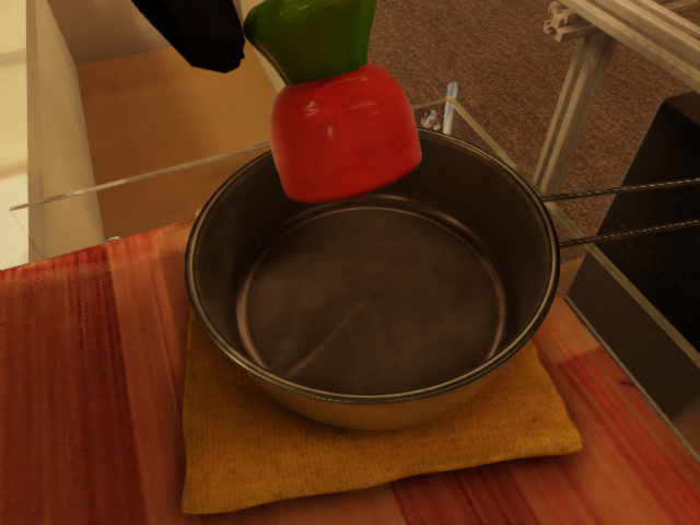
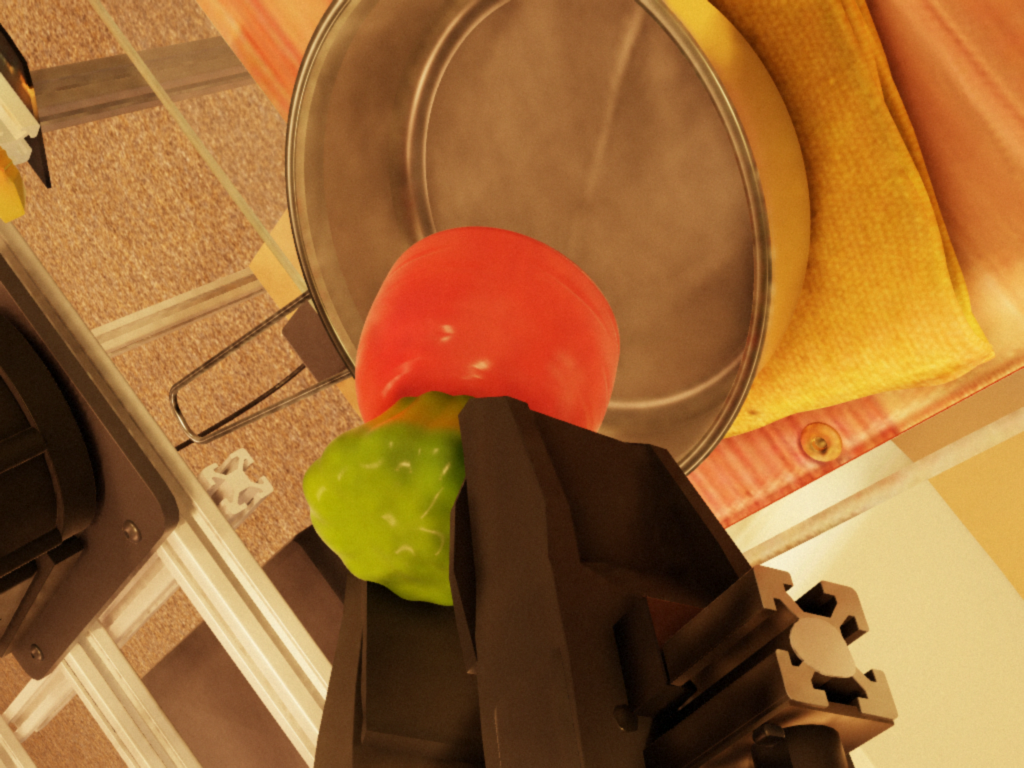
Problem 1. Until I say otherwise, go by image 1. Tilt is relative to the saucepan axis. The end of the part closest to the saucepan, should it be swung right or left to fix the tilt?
It should be swung left.
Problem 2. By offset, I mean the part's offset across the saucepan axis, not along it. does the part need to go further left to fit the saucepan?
no
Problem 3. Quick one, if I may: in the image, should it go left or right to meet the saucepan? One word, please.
right
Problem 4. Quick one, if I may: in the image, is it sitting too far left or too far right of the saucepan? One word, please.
left
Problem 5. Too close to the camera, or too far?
Too far.
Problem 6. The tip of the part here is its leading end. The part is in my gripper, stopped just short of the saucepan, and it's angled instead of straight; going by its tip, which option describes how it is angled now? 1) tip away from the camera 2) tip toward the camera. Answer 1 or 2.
2
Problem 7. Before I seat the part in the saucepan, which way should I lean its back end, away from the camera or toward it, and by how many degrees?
Toward the camera, by 23 degrees.
